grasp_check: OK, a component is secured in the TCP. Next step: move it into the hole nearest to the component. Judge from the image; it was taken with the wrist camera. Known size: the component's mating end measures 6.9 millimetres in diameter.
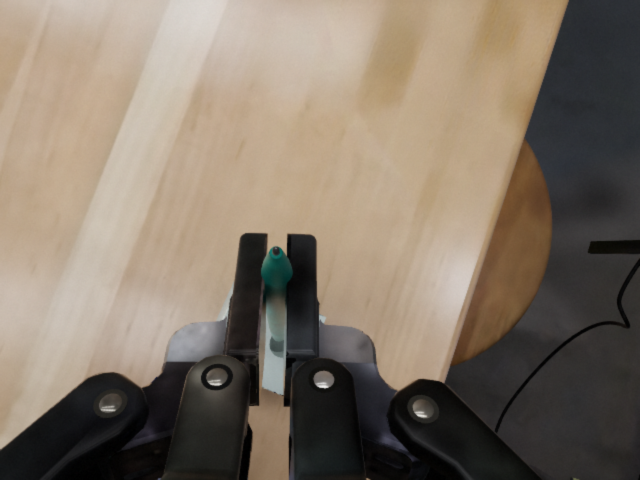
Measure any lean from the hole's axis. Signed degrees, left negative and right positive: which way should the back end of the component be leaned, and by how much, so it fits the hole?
+7°

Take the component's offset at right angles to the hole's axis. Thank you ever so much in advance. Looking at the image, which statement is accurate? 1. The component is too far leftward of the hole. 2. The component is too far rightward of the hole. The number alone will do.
1

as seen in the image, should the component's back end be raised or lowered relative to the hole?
it should be lowered.

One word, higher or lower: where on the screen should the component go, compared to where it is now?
lower

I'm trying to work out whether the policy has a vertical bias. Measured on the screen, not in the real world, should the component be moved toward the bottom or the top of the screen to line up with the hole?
Bottom

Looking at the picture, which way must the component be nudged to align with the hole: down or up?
Down
